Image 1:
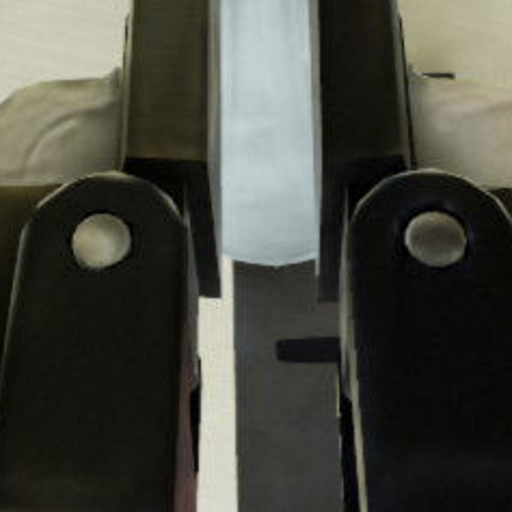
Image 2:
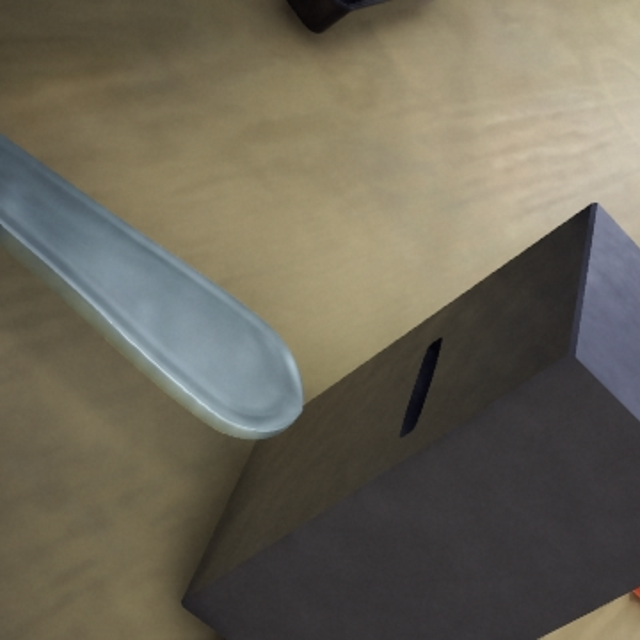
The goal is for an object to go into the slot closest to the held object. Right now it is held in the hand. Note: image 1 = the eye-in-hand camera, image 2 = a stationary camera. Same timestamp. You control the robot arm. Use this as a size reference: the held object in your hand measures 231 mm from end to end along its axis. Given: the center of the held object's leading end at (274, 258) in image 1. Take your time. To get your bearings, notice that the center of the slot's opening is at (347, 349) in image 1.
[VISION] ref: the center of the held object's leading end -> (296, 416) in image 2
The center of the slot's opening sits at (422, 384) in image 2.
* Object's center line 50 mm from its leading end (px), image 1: (269, 81)
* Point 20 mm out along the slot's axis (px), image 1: (350, 307)
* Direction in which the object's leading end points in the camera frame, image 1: [0.08, 0.60, 0.80]
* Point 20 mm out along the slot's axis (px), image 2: (316, 288)
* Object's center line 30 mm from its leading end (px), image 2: (107, 269)
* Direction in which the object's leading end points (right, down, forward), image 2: [0.69, 0.63, 0.35]
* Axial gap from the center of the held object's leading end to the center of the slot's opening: 11 mm
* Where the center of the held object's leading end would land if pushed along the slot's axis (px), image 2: (354, 466)
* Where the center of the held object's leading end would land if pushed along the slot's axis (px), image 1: (276, 282)
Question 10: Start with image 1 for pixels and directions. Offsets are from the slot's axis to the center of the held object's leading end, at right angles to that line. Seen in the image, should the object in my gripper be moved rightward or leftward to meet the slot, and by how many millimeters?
Rightward, 10 mm
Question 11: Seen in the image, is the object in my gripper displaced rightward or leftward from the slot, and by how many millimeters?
Leftward, 10 mm
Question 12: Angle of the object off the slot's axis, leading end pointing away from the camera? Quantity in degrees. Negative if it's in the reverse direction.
-4
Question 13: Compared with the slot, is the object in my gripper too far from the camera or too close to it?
It's too far from the camera.
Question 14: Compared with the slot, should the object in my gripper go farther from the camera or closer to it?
It should go closer to the camera.
